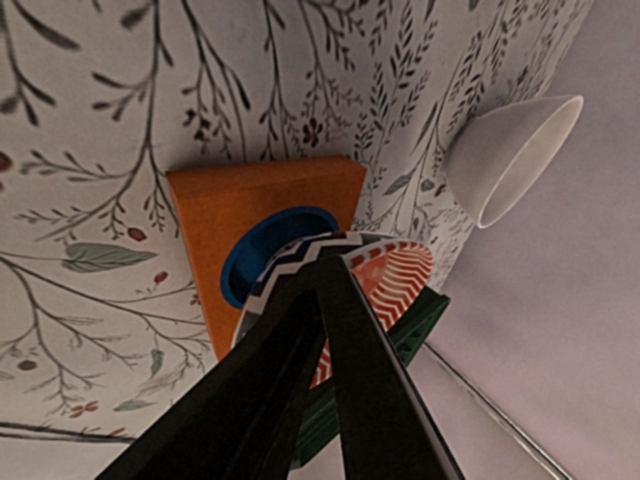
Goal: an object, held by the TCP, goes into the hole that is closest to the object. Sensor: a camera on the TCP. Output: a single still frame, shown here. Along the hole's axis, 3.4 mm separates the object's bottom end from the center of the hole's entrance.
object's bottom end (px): (297, 266)
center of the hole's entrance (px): (287, 263)
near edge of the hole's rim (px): (260, 230)
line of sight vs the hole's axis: 53.1°
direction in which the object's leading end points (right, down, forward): [-0.53, -0.61, 0.59]
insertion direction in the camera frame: [-0.57, -0.57, 0.59]
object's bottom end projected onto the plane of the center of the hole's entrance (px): (295, 262)

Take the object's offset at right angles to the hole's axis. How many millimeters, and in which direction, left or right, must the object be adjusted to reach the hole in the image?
4 mm, left

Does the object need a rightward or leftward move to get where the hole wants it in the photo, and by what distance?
Leftward, 4 mm

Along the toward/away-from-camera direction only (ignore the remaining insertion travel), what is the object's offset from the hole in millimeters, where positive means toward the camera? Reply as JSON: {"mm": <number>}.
{"mm": -4}

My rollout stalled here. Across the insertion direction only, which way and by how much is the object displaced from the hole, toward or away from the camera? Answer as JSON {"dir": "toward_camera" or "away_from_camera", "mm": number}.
{"dir": "away_from_camera", "mm": 4}

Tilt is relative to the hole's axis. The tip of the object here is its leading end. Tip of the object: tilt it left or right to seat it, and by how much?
Left by 3.3°

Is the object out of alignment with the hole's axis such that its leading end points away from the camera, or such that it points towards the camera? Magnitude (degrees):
towards, 0.2°
